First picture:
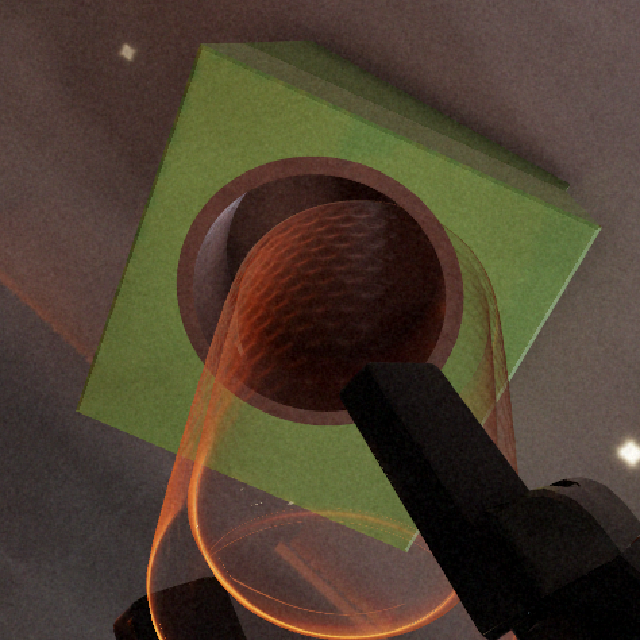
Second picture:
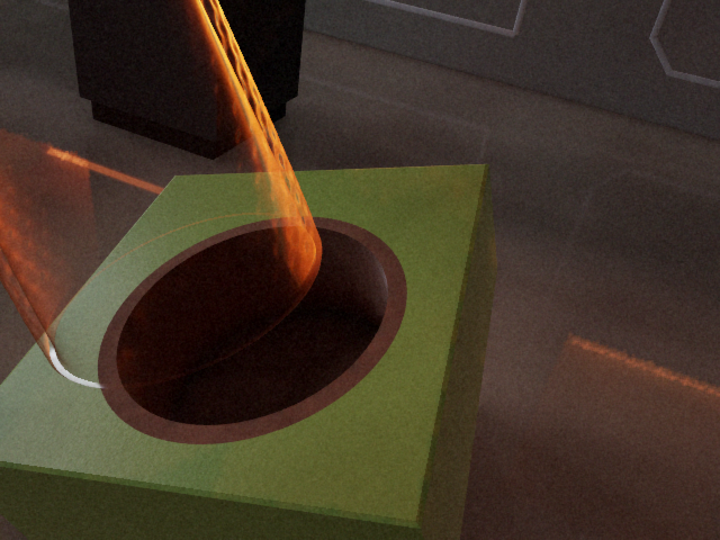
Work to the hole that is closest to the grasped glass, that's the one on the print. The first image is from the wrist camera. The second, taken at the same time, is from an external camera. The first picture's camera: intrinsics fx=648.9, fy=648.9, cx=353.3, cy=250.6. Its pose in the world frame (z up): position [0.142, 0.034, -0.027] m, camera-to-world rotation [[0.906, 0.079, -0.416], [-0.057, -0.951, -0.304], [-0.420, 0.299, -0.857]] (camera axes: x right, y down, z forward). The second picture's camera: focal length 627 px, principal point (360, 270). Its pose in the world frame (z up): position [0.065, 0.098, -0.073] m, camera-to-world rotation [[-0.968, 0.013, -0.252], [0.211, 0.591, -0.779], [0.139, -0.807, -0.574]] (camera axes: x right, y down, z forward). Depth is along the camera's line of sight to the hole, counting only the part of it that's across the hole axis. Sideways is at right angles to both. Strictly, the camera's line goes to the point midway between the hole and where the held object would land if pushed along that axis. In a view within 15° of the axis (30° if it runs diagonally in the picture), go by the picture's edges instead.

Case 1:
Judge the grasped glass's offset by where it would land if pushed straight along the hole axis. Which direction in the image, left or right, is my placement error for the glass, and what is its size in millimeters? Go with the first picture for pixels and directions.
Right, 15 mm
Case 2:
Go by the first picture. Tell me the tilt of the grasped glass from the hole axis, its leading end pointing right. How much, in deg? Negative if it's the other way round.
-3
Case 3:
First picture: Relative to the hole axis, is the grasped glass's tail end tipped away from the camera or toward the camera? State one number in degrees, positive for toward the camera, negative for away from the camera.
-5
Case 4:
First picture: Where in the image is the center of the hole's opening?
(317, 300)
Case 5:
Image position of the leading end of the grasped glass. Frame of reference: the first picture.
(361, 325)
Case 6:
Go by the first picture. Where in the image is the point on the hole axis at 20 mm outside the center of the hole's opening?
(307, 327)
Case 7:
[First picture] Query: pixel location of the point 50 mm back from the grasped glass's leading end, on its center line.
(350, 441)
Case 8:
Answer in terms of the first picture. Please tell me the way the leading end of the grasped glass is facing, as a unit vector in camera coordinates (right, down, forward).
[0.06, -0.40, 0.91]
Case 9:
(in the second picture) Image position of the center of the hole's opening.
(251, 309)
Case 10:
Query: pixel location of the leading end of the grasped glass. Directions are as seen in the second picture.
(187, 286)
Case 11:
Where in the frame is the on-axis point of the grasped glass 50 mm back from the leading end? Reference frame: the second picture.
(103, 115)
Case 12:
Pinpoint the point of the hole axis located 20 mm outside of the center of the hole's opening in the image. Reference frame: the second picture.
(228, 255)
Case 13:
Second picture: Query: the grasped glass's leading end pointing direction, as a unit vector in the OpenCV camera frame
[0.24, 0.80, 0.55]
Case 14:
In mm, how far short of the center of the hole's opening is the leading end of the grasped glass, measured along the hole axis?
12 mm
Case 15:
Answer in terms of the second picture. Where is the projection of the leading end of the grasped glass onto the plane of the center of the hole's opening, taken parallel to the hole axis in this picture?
(202, 316)
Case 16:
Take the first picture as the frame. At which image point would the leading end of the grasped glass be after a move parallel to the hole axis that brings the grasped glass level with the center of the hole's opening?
(364, 309)
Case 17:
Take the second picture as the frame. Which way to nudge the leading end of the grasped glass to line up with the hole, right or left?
right
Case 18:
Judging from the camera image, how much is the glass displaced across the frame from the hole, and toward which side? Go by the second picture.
13 mm toward the left
